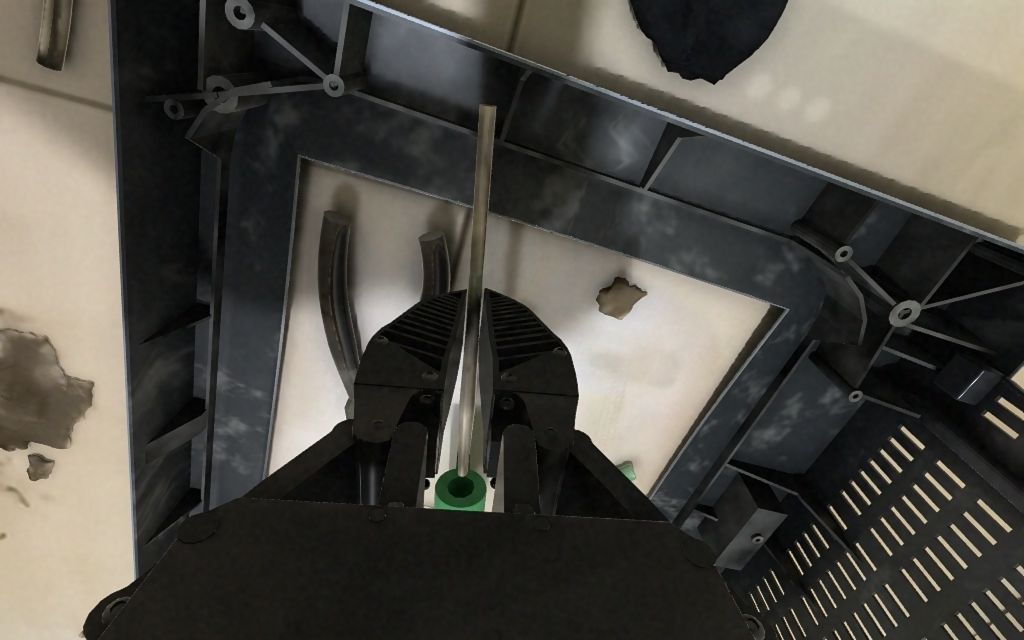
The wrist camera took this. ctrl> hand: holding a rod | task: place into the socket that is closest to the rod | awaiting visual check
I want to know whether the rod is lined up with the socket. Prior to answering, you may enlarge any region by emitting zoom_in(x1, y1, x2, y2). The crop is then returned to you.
zoom_in(420, 400, 520, 500)
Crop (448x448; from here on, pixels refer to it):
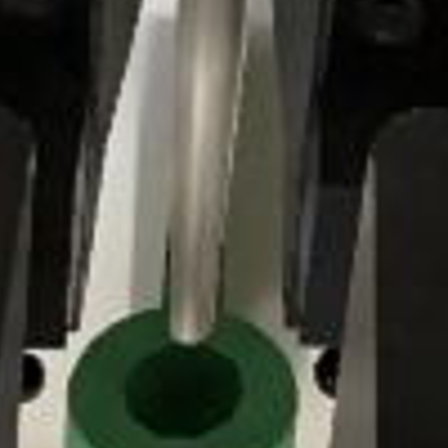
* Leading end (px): (190, 327)
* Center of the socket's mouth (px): (183, 390)
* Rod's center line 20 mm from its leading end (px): (201, 171)
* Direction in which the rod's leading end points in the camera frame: [-0.10, 0.87, 0.48]
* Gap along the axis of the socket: 0.5 mm
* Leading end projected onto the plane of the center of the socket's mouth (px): (190, 331)
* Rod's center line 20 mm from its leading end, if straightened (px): (202, 172)
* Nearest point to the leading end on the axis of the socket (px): (184, 386)

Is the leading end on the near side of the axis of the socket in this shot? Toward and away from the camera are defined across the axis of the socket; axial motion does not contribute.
No
